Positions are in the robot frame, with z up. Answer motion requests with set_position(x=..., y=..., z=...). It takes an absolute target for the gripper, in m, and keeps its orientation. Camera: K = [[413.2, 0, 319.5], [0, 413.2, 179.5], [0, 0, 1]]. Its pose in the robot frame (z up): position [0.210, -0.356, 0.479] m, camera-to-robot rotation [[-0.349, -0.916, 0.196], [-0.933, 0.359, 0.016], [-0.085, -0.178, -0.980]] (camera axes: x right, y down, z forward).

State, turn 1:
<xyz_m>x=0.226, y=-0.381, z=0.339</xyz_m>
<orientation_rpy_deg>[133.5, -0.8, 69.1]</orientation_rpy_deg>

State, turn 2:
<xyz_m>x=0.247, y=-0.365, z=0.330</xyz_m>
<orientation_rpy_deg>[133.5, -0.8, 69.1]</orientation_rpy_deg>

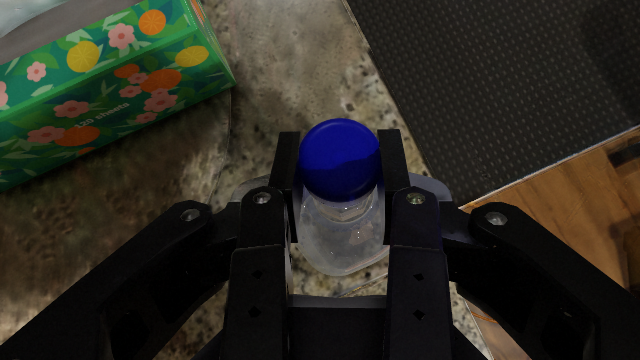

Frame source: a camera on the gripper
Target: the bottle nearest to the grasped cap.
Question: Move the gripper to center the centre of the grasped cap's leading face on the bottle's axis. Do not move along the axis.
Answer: set_position(x=0.242, y=-0.363, z=0.330)

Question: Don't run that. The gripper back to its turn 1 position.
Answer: set_position(x=0.226, y=-0.381, z=0.339)
